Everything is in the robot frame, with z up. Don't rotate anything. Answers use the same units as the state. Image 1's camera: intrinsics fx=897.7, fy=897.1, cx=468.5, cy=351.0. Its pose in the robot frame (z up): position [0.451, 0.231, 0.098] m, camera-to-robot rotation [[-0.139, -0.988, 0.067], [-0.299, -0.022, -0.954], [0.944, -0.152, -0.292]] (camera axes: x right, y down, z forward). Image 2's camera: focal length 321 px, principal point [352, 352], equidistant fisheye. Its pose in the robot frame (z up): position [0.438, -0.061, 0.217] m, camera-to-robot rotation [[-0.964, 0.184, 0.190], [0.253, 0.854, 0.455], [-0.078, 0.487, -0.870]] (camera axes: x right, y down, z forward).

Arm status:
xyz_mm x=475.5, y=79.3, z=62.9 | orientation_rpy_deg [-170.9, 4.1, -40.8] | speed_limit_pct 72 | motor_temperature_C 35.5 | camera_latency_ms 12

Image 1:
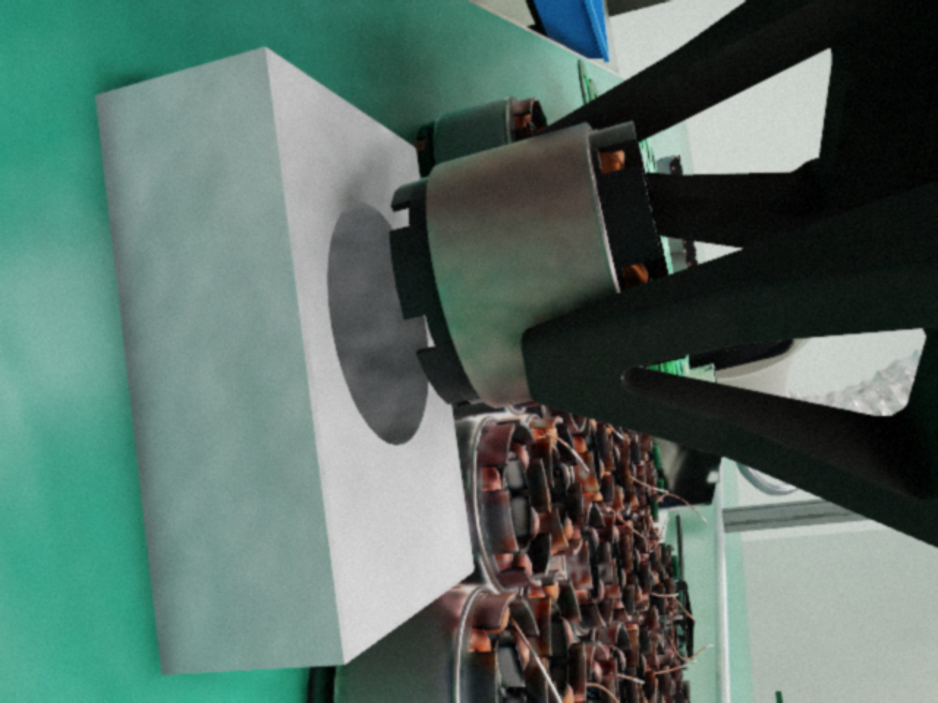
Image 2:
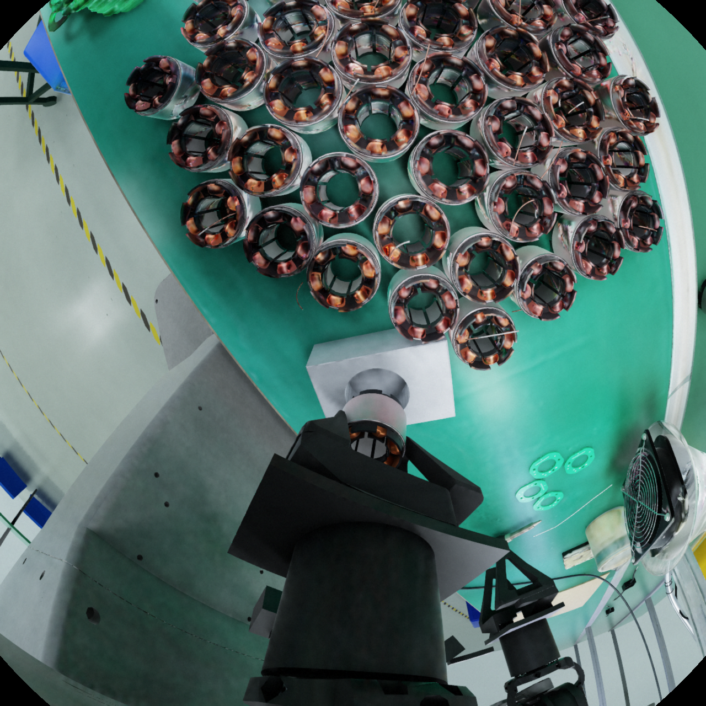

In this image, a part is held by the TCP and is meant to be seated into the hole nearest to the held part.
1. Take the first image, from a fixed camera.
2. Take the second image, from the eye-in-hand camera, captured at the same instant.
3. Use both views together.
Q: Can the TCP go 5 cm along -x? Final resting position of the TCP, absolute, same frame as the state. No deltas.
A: x=425.5, y=79.3, z=62.9

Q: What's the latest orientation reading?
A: [-170.9, 4.1, -40.8]

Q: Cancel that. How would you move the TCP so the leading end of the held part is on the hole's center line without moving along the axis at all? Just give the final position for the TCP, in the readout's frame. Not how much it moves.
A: x=472.8, y=73.7, z=62.9
